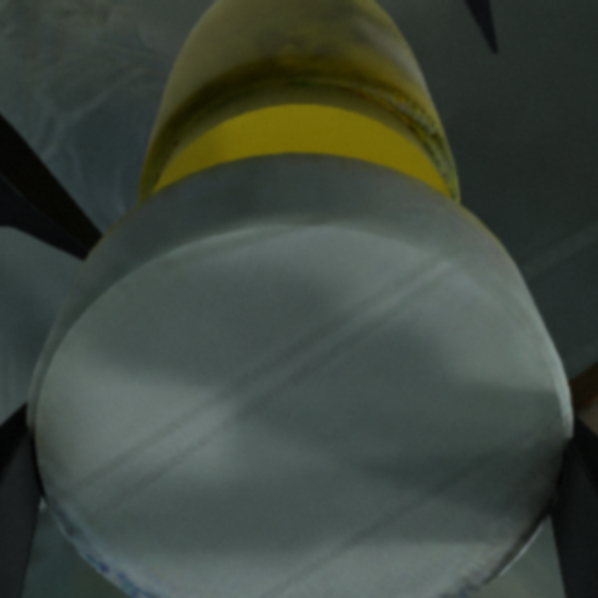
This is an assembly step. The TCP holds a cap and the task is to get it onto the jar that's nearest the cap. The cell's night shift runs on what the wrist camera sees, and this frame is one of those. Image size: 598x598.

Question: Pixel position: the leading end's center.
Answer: [296, 375]

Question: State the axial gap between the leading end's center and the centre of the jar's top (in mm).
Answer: 59.0

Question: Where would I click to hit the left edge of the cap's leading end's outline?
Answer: [58, 377]

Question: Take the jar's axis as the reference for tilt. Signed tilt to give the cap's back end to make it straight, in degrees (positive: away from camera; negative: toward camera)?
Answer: -5°

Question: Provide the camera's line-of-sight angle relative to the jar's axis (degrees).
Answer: 24

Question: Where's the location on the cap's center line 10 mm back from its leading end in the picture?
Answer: [295, 425]

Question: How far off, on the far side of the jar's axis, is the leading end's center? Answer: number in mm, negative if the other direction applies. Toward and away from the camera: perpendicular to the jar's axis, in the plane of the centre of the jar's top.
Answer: -11.8

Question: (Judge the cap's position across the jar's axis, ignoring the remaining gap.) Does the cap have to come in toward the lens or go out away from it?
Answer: out

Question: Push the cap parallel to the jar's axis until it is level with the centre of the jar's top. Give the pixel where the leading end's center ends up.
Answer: [294, 195]
